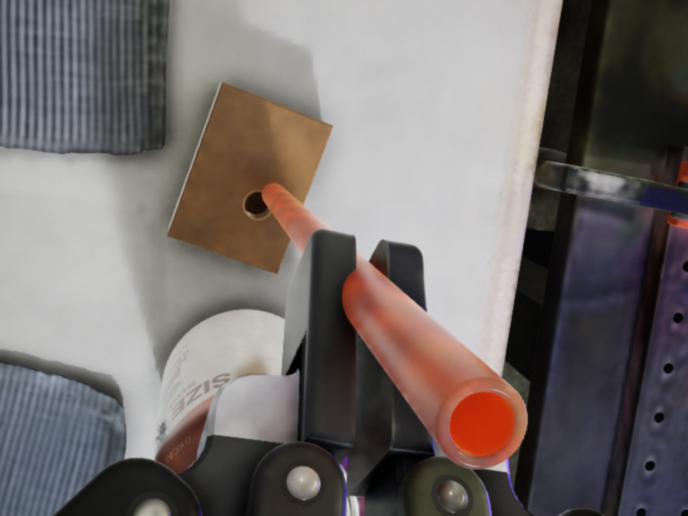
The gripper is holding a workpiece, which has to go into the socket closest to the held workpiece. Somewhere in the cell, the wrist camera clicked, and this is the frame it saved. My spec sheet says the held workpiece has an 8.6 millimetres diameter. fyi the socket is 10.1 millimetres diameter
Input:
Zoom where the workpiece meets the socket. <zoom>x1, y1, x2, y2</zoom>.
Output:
<zoom>230, 130, 330, 230</zoom>
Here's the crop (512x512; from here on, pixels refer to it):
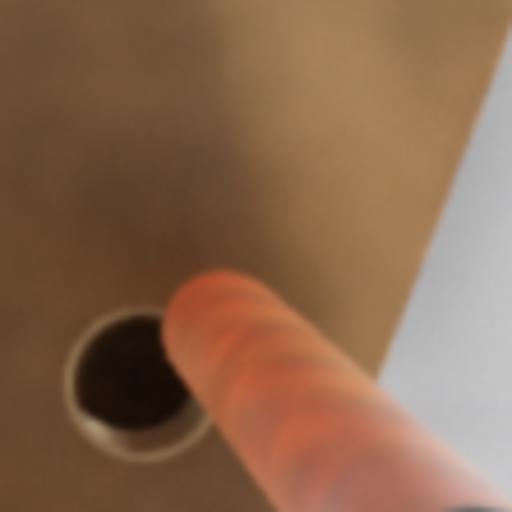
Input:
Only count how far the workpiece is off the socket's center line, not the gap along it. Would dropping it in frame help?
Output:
Yes
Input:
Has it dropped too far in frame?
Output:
No
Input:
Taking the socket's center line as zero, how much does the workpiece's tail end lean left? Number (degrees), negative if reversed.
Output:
1
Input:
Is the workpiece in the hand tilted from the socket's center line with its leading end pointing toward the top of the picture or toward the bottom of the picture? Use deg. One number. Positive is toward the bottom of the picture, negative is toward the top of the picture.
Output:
1
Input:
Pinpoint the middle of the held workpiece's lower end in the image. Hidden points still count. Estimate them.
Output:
(223, 330)
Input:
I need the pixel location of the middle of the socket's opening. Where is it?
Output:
(143, 384)
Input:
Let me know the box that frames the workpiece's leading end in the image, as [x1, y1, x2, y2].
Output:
[162, 270, 284, 390]
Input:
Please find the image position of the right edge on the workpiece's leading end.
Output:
(284, 329)
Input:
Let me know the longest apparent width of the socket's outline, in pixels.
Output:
140
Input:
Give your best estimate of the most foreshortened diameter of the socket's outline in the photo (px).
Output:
136
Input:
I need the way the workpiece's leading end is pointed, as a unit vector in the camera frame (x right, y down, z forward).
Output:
[-0.17, -0.17, 0.97]
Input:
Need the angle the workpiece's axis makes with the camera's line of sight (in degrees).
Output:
7
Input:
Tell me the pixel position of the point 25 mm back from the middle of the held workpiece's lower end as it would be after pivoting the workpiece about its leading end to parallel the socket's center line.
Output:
(259, 375)
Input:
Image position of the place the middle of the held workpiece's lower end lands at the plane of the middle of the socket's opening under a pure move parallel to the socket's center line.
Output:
(212, 316)
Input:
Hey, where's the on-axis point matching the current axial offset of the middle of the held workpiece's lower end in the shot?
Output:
(153, 400)
